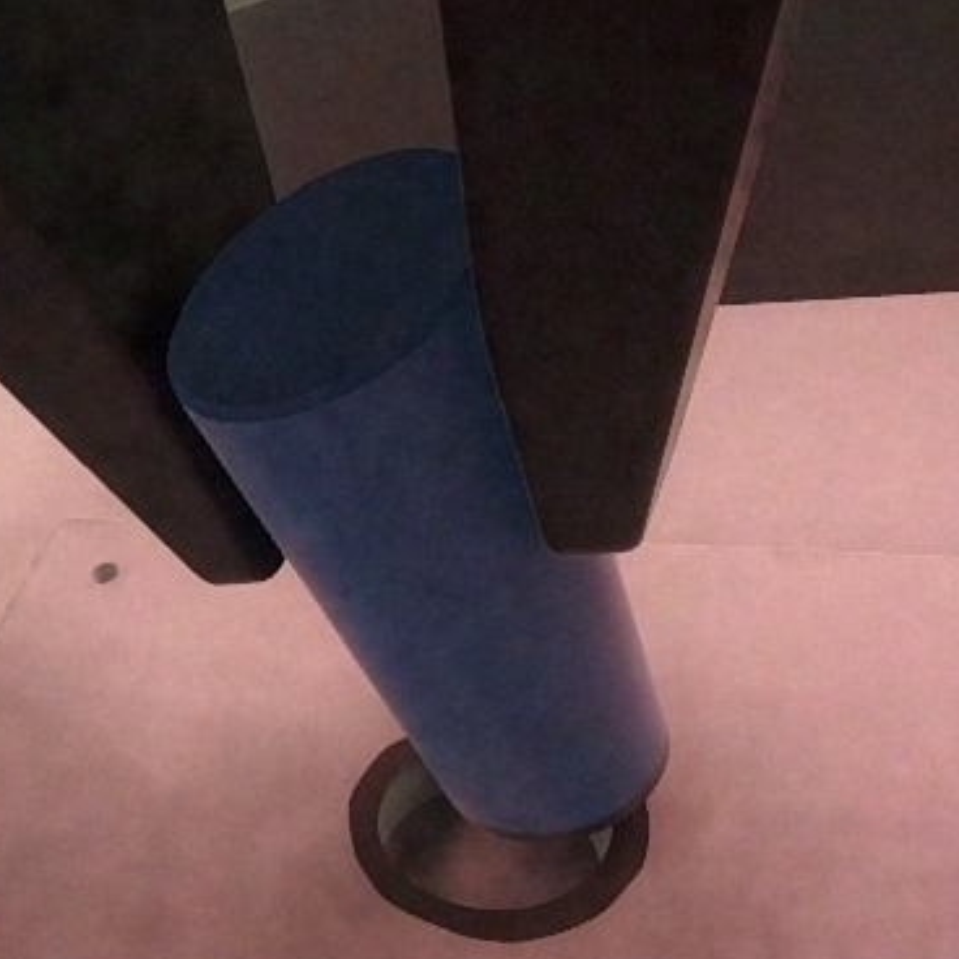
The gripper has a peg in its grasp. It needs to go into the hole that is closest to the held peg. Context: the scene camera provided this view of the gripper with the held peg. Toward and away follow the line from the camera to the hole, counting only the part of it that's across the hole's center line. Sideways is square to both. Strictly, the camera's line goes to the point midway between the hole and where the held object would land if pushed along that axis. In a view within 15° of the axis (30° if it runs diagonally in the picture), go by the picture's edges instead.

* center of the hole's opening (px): [489, 817]
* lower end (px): [549, 753]
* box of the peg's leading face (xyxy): [441, 666, 670, 845]
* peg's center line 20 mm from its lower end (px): [482, 617]
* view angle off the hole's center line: 33°
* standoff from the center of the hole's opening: 3.7 mm
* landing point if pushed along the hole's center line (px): [546, 780]

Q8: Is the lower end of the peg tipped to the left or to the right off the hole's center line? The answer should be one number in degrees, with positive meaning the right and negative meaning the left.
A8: 14

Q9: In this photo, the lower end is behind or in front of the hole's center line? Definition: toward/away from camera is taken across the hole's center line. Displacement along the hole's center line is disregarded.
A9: behind

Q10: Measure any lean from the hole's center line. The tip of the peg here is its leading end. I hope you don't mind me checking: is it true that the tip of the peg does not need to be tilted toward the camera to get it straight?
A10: No

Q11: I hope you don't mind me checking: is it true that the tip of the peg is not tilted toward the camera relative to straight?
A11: Yes

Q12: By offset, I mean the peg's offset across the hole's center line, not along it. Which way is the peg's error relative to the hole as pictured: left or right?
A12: Right

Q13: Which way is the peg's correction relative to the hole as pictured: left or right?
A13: Left
